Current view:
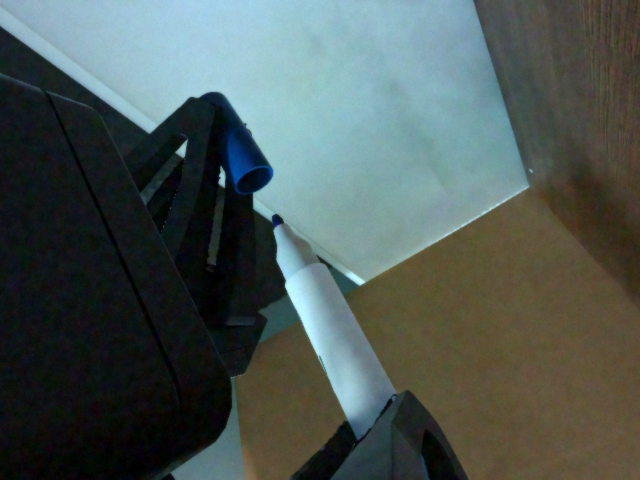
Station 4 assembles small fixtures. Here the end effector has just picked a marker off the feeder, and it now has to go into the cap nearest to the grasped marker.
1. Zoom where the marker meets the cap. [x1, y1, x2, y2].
[210, 150, 360, 300]
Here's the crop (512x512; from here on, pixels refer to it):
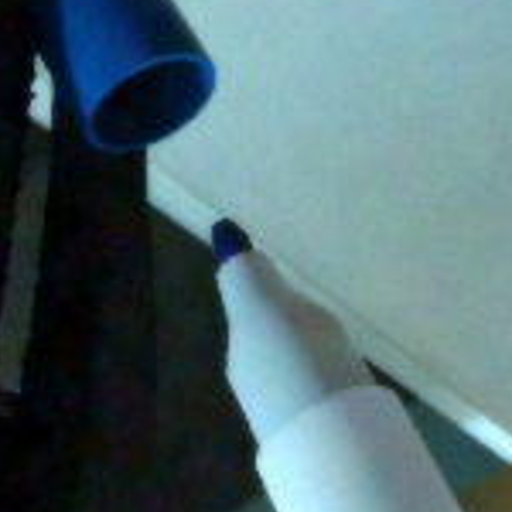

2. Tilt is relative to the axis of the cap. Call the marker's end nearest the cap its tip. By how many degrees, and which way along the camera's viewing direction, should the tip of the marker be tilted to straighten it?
8° toward the camera

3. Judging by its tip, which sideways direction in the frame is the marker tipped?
Right

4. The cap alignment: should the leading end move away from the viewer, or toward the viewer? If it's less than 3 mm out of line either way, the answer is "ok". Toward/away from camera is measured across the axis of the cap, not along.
Toward

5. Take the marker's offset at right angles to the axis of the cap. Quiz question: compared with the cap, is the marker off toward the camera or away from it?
Away from it

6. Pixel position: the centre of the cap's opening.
(151, 104)

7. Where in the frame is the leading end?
(219, 221)

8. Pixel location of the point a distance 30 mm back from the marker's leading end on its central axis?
(337, 452)

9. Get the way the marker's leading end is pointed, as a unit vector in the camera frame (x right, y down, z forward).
[-0.43, -0.77, 0.46]

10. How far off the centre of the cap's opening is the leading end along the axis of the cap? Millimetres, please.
11.5 mm

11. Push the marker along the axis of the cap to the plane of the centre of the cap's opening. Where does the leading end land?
(170, 139)

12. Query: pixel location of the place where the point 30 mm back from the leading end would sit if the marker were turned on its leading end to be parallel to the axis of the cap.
(359, 455)
